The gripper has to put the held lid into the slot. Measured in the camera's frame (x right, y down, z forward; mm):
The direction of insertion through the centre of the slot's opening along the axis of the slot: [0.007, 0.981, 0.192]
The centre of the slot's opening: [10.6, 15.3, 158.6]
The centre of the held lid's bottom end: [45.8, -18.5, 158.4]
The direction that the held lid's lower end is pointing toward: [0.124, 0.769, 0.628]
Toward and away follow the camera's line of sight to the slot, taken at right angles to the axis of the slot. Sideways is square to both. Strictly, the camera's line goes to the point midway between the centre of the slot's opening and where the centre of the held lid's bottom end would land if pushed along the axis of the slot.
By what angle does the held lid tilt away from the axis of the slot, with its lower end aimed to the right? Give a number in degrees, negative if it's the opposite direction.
2
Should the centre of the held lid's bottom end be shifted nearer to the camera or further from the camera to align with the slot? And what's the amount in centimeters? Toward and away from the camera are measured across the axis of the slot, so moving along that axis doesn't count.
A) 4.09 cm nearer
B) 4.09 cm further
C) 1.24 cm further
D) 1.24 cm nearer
D
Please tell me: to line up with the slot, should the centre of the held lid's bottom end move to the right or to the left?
left
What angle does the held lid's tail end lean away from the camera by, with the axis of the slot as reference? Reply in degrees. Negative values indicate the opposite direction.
-29
